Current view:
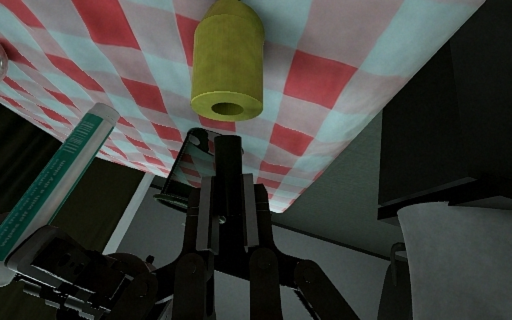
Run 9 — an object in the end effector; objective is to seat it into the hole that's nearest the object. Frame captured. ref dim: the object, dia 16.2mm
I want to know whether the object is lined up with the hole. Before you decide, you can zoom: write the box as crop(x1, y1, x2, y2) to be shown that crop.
crop(170, 60, 340, 230)
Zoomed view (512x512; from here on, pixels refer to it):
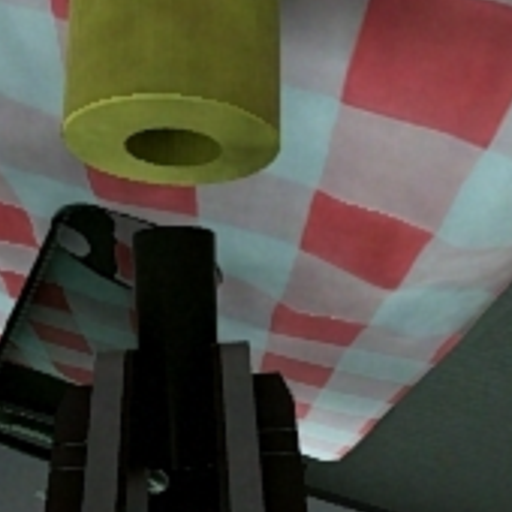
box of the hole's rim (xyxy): [124, 128, 222, 166]
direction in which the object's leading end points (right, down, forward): [-0.05, -0.99, 0.09]
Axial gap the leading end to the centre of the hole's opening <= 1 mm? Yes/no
no
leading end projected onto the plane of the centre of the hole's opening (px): (175, 149)
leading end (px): (173, 234)
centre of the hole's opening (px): (173, 148)
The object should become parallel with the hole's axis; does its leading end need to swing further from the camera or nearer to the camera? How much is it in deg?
4 degrees further
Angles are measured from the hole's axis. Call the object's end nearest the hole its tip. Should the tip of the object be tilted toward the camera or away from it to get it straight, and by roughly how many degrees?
Away from the camera, 4°
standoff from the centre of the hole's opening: 17.2 mm
